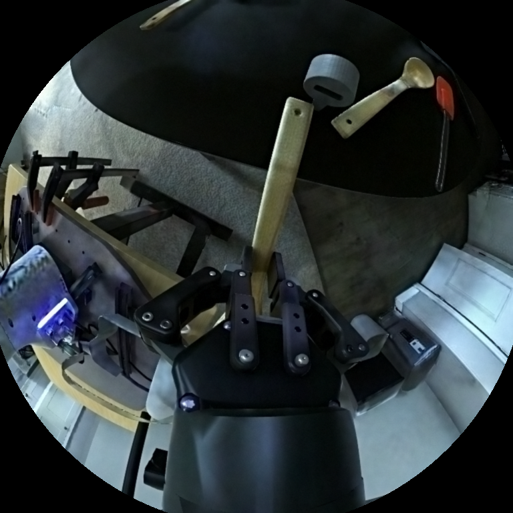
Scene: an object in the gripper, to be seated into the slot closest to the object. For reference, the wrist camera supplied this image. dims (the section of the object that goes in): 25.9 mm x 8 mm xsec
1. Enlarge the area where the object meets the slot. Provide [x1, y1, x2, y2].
[240, 70, 390, 220]
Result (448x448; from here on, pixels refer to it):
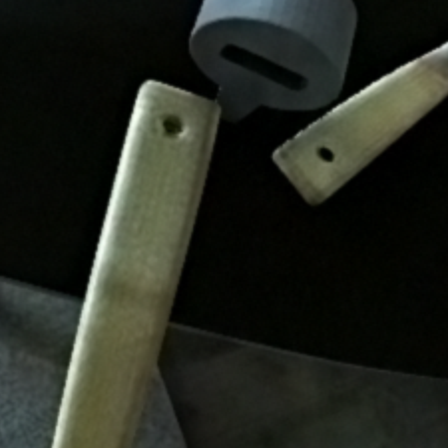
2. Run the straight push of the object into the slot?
Not yet. Tilt the object's back end 4 degrees left and 4 degrees farther from the camera, pivoting on its leading end. Shift the object 21 mm right and 11 mm closer to the camera. Then guide it straight in.
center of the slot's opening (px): [264, 67]
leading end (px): [181, 93]
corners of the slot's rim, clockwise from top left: [226, 41], [312, 81], [299, 93], [217, 56]
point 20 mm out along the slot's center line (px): [250, 115]
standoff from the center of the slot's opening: 14 mm
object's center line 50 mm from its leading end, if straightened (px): [136, 224]
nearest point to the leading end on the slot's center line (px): [254, 100]
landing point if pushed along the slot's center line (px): [192, 62]
